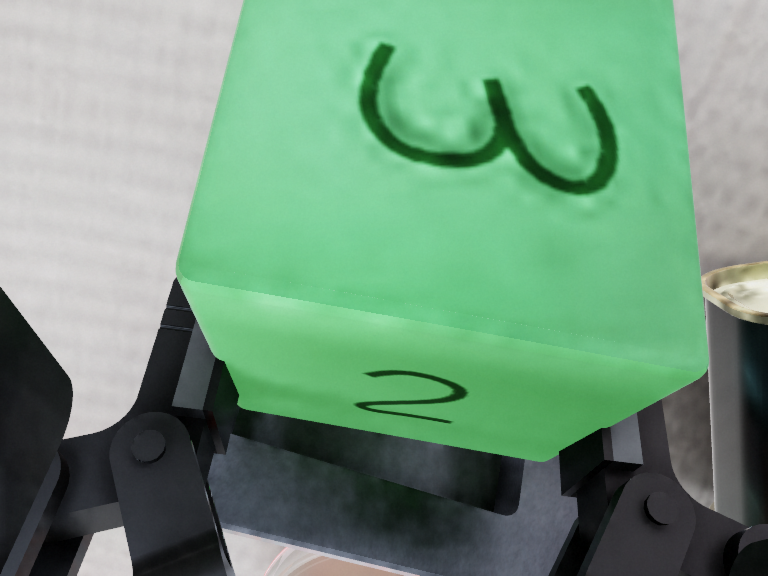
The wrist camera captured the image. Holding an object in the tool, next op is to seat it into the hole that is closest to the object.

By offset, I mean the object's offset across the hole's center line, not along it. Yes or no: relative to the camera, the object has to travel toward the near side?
Yes
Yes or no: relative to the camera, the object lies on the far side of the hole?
Yes
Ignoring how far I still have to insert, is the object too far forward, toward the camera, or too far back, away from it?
It's too far back.
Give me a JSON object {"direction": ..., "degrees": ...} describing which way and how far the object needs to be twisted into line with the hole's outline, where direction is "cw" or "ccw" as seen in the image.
{"direction": "cw", "degrees": 6.5}
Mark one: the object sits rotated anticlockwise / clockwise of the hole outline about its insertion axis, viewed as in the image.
anticlockwise
